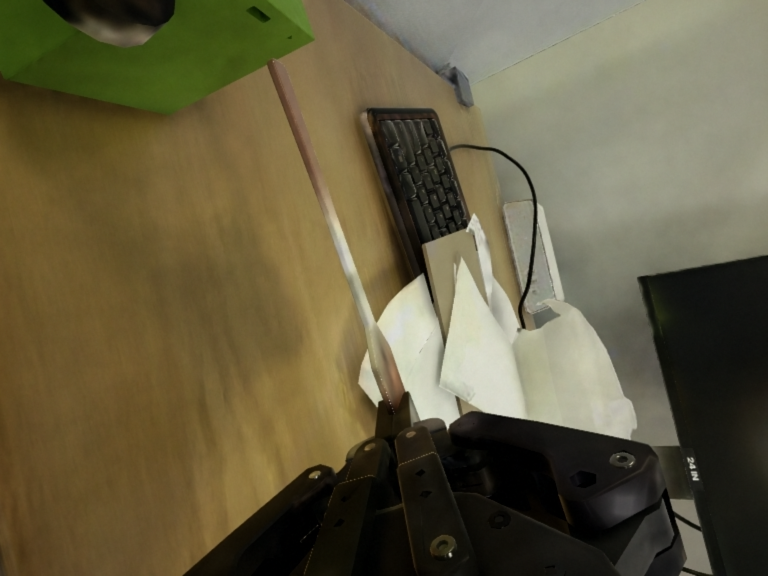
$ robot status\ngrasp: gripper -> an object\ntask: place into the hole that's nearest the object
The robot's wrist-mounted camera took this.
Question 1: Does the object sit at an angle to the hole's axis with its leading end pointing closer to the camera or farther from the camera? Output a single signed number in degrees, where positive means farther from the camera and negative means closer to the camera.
-1
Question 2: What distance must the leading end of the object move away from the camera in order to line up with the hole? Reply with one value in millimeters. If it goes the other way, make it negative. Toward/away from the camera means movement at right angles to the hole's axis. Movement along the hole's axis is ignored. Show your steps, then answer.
Leading end at (275, 61), hole at (258, 14)
Gap along the axis ≈ 14.9 mm
Pushed straight in, it lands at (259, 19)
Its miss has a component of 5.0 px farther from the camera
Scale that way ≈ 1.53 px/mm
Offset = 5.0 / 1.53 = 3.3 mm
So: -3.3
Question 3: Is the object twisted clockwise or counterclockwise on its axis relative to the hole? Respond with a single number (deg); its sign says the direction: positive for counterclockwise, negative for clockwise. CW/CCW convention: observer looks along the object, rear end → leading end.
-1
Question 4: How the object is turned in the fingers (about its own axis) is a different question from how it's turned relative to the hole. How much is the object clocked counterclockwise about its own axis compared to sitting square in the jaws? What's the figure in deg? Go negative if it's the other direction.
12
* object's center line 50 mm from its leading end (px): (322, 194)
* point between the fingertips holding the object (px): (402, 418)
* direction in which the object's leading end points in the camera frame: [-0.33, -0.93, -0.15]
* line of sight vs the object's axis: 69°
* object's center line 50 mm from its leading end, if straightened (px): (322, 194)
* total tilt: 1°
